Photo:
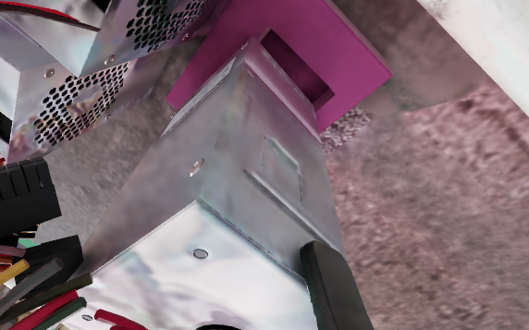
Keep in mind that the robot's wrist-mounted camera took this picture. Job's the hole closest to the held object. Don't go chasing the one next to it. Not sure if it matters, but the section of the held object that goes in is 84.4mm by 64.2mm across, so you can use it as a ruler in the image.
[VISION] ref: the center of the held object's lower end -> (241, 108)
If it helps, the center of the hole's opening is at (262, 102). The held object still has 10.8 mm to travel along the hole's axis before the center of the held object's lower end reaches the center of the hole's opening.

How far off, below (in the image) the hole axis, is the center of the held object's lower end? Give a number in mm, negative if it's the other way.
2.6
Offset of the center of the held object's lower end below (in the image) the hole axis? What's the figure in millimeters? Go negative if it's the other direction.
2.6
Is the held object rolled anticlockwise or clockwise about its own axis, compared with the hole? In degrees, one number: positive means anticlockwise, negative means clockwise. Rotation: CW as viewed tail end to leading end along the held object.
-7
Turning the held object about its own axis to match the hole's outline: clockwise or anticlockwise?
anticlockwise
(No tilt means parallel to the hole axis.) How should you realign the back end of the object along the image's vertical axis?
Tilt it up
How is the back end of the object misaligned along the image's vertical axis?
Tilted down
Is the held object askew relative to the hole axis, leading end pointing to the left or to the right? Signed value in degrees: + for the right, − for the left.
-12
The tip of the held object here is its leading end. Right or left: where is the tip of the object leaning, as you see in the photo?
left
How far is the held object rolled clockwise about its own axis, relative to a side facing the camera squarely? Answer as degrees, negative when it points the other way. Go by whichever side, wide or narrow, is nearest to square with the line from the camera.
33
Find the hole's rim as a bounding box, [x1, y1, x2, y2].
[200, 25, 336, 161]
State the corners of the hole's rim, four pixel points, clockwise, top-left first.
(268, 25), (336, 94), (258, 161), (200, 109)
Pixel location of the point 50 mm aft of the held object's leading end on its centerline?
(231, 145)
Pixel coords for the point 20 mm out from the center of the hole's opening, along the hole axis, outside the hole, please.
(255, 112)
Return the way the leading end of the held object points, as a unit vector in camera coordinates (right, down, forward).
[0.09, -0.58, 0.81]
